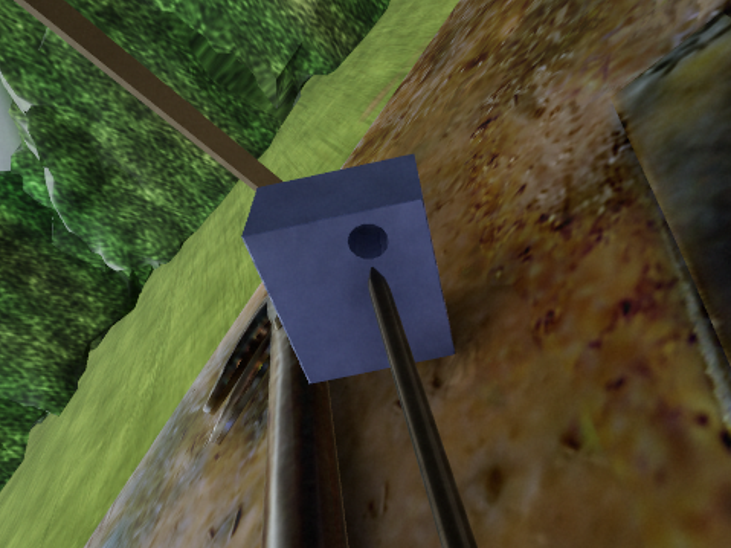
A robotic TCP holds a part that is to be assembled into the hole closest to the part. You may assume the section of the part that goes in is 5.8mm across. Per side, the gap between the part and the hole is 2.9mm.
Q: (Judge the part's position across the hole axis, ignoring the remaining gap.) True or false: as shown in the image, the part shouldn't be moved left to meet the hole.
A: False

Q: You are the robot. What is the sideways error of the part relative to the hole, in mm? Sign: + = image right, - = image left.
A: +0.9 mm

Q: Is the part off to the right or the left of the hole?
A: It's off to the right.

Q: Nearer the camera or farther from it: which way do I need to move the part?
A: Nearer the camera.

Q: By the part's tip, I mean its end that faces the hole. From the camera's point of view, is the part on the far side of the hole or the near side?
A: The far side

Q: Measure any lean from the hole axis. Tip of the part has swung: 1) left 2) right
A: 1

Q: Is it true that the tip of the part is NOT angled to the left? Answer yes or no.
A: no
